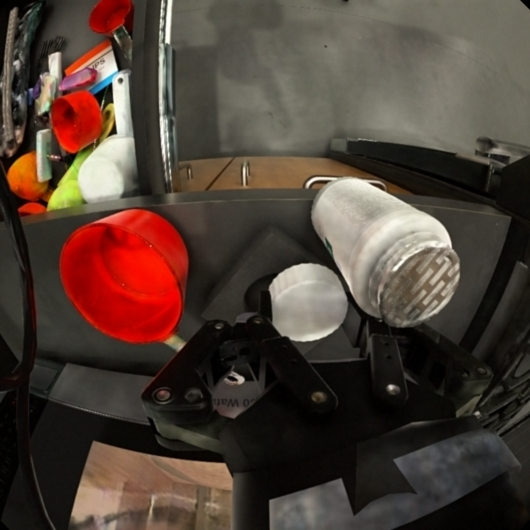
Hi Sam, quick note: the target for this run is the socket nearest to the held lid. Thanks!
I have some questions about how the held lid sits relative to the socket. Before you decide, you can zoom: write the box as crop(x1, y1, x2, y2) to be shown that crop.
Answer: crop(200, 180, 420, 400)
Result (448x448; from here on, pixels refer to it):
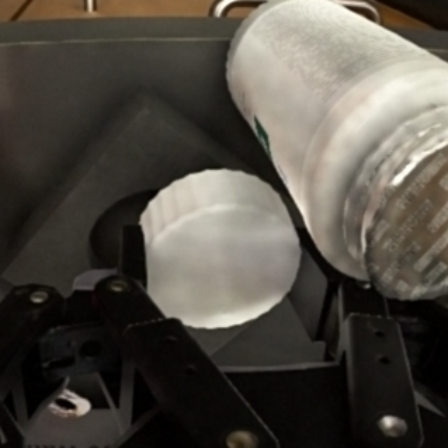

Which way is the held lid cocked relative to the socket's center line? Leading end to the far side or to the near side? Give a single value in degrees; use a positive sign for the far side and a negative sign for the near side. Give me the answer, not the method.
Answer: -1

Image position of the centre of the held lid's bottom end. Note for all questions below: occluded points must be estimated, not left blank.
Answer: (213, 235)

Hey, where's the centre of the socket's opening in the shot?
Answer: (159, 250)

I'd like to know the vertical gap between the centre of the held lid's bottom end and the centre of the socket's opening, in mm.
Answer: 12.8

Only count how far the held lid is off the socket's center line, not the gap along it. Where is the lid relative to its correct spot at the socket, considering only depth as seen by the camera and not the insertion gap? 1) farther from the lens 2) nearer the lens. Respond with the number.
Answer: 2

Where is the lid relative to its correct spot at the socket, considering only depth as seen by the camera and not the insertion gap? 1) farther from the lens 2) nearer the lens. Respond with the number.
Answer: 2

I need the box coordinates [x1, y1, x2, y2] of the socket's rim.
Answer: [87, 189, 229, 301]

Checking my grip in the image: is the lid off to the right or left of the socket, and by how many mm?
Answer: Right, 19.4 mm

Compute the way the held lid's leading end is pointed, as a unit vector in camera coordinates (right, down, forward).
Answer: [-0.02, -0.50, 0.86]

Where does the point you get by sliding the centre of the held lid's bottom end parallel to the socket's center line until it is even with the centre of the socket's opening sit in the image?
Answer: (207, 214)

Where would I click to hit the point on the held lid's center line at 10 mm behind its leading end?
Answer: (218, 255)

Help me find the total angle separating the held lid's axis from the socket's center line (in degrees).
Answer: 1
